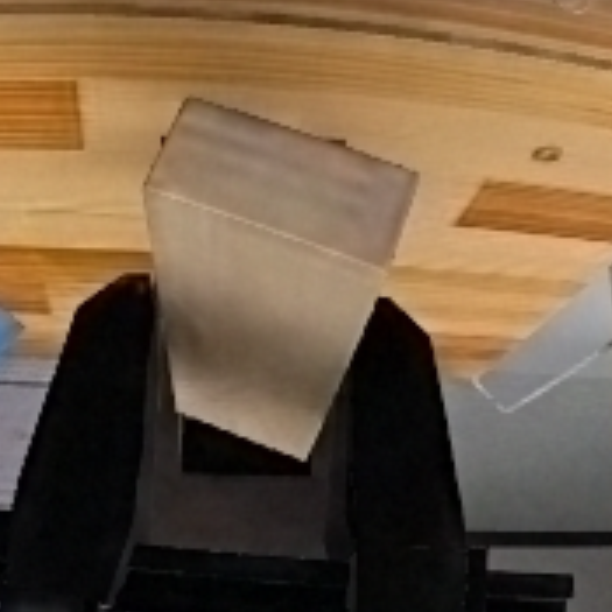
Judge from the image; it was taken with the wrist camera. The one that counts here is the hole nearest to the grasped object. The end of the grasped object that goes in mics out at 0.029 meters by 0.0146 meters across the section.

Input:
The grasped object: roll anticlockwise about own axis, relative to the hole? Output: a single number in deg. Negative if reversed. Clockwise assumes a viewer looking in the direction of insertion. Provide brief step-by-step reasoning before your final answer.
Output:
Across its leading end, its midline runs from (188, 381) to (317, 431)
Matched to the hole, that would run from (183, 404) to (321, 407)
So it's rolled about 21° clockwise
Answer: -21
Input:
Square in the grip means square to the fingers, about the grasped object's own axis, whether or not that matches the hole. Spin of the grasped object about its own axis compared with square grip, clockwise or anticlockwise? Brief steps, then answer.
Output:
Across its leading end, its midline runs from (188, 381) to (317, 431)
Square in the fingers, that would run from (183, 400) to (321, 411)
So it's rolled about 17° clockwise
Answer: Clockwise
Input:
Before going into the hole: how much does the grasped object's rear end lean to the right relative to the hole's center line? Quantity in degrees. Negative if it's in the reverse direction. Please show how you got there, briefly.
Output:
Leading end at (252, 405)
50 mm back along its center line: (262, 319)
If it were straight, that would be at (263, 318)
The difference has a component of 0.1 px to the left
At about 6.51 px/mm, that's 0.1 / 6.51 = 0.0 mm
Its rear end leans asin(0.0 / 50) = 0° that way
Answer: 0
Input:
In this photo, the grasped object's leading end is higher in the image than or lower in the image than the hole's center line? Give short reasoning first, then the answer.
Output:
Leading end at (252, 405), hole at (248, 438)
Gap along the axis ≈ 10.1 mm
Pushed straight in, it lands at (251, 418)
Its miss has a component of 20.4 px toward the top of the picture
Scale that way ≈ 4.44 px/mm
Offset = 20.4 / 4.44 = 4.6 mm
Answer: Higher
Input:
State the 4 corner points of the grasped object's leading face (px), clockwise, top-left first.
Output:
(201, 351), (329, 400), (305, 462), (175, 411)
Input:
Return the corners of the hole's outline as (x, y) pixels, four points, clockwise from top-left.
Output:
(179, 401), (317, 404), (318, 476), (177, 473)
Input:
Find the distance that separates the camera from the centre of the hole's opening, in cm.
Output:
18.9 cm
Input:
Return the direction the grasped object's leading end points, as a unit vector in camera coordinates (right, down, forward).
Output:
[0.09, 0.27, 0.96]
